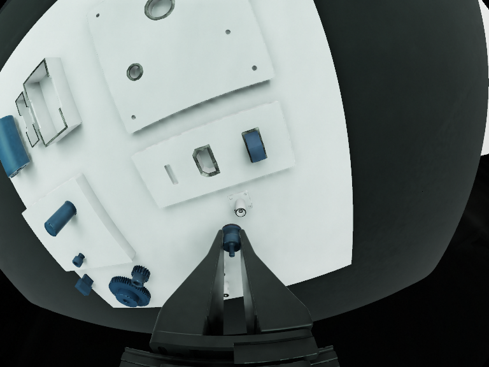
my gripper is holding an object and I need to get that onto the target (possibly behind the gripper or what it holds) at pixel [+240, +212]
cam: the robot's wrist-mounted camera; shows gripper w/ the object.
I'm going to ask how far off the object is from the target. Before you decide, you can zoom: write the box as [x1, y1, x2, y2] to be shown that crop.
[170, 190, 270, 290]
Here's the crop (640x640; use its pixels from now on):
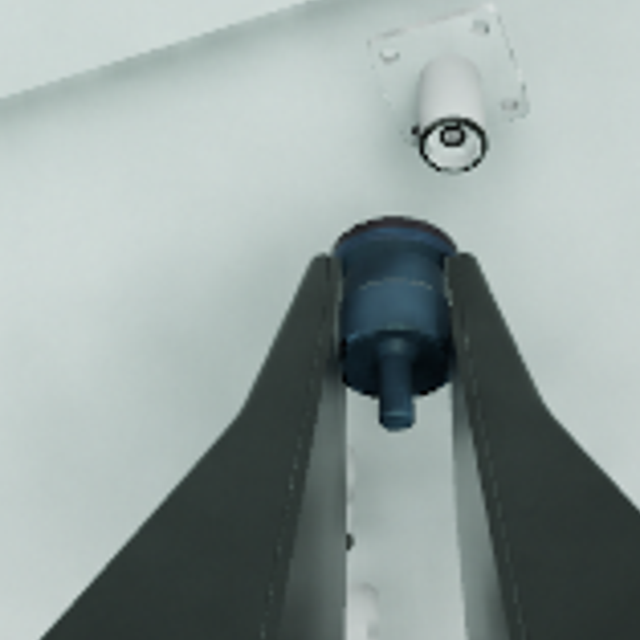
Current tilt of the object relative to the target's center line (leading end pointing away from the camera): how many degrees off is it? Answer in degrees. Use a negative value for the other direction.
-9
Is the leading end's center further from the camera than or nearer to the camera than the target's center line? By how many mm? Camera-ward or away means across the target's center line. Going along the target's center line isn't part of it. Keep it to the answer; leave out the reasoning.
Further, 1 mm
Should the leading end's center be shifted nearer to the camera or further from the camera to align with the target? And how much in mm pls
Nearer, 1 mm
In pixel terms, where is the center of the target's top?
[453, 147]
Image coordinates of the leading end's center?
[394, 257]
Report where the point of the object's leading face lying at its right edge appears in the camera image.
[460, 255]
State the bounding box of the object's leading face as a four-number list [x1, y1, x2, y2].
[329, 213, 459, 298]
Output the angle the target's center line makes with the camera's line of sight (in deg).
35 degrees
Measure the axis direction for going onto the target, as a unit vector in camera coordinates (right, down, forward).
[-0.04, -0.46, 0.89]
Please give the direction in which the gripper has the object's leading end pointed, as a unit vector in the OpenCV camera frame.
[-0.05, -0.59, 0.81]
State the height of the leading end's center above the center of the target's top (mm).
20 mm
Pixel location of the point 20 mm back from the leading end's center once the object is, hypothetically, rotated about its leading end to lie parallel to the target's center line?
[393, 388]
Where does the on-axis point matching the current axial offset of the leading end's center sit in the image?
[459, 252]
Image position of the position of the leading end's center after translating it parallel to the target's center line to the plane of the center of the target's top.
[395, 152]
